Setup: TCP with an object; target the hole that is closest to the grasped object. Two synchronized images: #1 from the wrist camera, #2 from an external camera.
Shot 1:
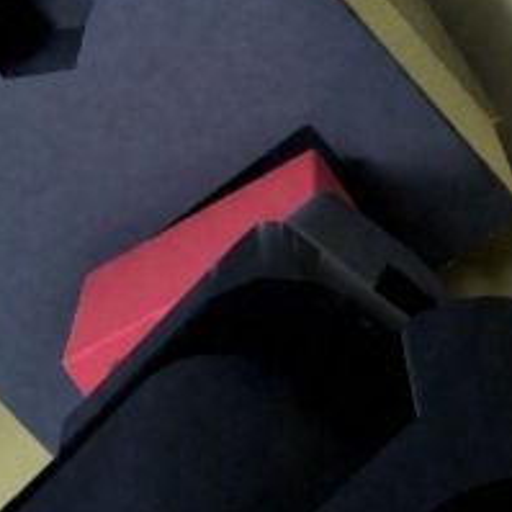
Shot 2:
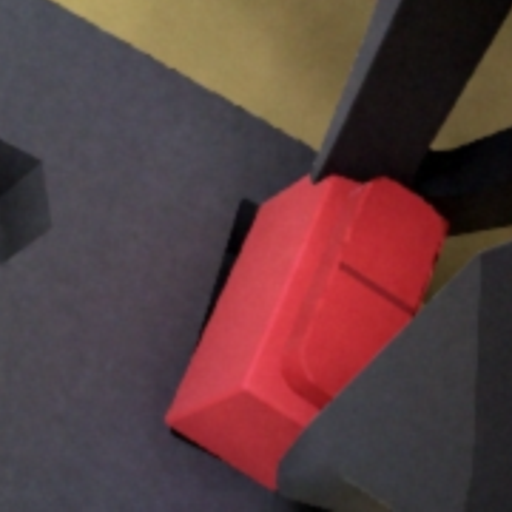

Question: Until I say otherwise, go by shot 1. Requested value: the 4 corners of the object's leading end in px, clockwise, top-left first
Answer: [83, 275], [314, 146], [389, 255], [158, 378]

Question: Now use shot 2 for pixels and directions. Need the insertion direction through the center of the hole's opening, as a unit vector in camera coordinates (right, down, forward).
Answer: [-0.43, 0.37, 0.82]

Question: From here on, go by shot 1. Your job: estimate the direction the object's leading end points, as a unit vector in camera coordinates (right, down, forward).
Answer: [0.15, -0.26, 0.95]

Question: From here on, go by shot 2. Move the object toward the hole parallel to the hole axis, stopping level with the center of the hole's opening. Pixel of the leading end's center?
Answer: [259, 345]

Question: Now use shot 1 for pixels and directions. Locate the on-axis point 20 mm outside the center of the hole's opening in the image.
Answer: [245, 347]

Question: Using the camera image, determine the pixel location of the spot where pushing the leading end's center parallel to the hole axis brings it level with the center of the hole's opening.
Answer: [234, 257]

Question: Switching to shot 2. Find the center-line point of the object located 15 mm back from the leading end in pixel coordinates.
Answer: [333, 310]

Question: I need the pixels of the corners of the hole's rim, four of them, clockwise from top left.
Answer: [241, 196], [349, 255], [288, 493], [168, 433]

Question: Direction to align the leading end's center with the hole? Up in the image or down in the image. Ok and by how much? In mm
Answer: 0 mm

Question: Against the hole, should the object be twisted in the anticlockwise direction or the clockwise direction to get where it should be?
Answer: anticlockwise

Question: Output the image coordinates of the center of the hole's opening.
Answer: [264, 339]

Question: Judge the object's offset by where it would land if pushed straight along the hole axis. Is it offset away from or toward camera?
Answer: Toward

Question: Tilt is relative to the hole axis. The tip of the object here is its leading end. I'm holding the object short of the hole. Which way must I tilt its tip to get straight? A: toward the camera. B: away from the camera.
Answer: A

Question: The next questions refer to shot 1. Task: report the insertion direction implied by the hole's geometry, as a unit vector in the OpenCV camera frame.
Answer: [0.11, -0.28, 0.95]

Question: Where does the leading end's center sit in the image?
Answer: [234, 266]

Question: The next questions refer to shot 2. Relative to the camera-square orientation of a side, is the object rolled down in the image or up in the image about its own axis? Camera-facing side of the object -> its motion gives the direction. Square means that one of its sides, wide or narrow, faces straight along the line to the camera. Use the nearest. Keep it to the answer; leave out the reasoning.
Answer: Down

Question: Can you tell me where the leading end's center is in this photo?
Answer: [268, 341]

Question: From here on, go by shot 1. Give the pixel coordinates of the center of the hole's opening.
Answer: [243, 254]

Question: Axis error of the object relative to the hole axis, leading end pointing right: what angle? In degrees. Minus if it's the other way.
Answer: 3

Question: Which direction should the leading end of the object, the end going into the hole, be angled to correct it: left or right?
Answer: left

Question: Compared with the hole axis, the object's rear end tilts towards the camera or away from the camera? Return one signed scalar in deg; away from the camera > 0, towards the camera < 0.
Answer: -1
